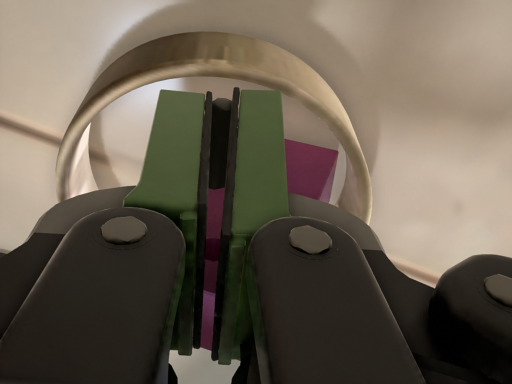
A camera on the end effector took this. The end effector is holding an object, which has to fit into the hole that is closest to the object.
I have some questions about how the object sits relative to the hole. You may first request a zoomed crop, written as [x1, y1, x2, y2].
[90, 90, 310, 310]
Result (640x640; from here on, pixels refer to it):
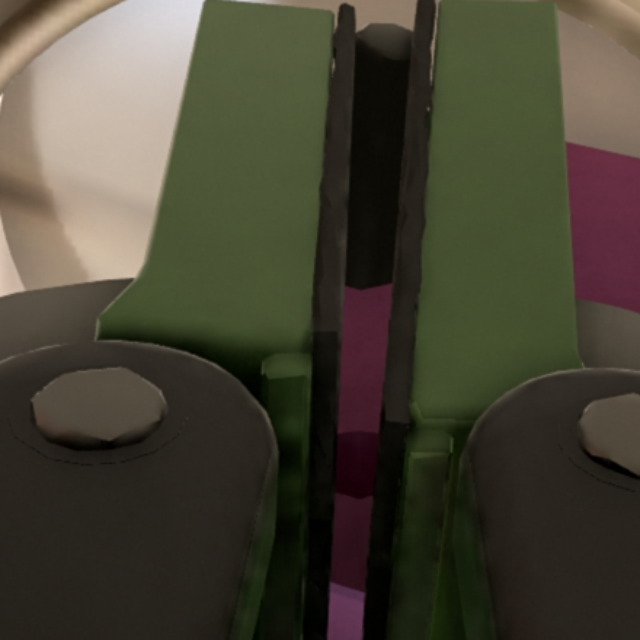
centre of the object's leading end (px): (359, 266)
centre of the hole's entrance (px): (359, 461)
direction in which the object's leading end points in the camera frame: [-0.17, 0.80, 0.58]
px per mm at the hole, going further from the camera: 9.9
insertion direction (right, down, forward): [-0.06, 0.80, 0.59]

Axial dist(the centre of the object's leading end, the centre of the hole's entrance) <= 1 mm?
no
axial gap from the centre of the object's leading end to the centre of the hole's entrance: 1.4 cm
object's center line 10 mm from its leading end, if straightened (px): (361, 134)
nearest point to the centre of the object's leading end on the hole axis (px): (361, 302)
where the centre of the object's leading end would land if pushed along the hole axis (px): (358, 423)

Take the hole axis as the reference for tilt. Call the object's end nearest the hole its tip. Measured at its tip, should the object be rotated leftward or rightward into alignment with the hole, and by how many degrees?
Rightward, 6°

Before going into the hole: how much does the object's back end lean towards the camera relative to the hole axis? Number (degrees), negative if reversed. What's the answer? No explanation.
0

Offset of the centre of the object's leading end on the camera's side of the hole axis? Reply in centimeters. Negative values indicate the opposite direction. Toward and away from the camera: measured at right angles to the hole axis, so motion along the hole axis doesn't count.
-0.4

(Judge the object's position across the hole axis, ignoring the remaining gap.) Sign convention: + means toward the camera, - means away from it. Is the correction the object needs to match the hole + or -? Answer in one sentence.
The correction is +.
